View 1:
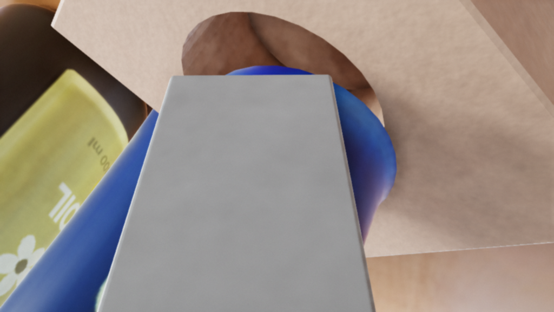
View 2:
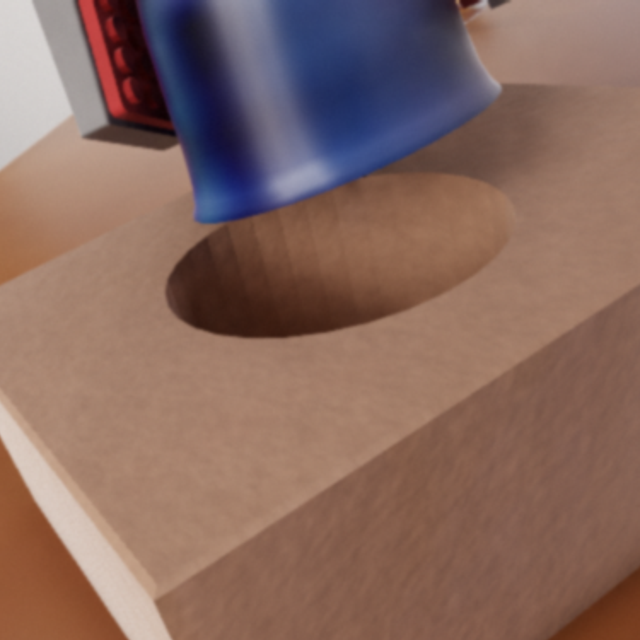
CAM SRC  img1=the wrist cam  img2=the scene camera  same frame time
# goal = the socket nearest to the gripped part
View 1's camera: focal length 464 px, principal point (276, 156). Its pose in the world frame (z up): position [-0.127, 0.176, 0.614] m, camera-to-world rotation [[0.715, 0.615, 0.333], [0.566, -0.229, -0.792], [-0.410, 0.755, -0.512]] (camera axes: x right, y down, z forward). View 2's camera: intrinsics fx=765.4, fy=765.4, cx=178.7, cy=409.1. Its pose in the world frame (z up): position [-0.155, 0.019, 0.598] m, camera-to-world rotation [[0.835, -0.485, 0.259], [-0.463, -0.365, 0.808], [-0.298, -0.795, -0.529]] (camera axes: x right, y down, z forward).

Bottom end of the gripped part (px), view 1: (290, 155)
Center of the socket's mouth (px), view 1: (277, 105)
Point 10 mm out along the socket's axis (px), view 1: (256, 140)
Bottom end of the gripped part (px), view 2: (336, 152)
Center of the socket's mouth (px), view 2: (328, 244)
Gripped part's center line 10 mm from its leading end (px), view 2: (310, 77)
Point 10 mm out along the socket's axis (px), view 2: (313, 173)
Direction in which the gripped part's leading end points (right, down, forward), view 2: [0.41, 0.83, 0.38]
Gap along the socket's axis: 9.8 mm
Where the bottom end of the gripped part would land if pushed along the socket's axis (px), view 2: (349, 220)
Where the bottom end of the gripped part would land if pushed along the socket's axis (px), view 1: (308, 120)
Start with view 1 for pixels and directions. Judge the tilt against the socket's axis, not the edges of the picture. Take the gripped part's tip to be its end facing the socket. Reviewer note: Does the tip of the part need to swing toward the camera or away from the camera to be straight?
The tip needs to swing 11° toward the camera.
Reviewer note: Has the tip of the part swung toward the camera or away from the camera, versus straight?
The tip has swung 11° away from the camera.
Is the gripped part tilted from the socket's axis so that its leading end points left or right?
Left
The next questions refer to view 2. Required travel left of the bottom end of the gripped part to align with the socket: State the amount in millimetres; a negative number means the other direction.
3.4
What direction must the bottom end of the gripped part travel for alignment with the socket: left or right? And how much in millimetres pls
3.4 mm left
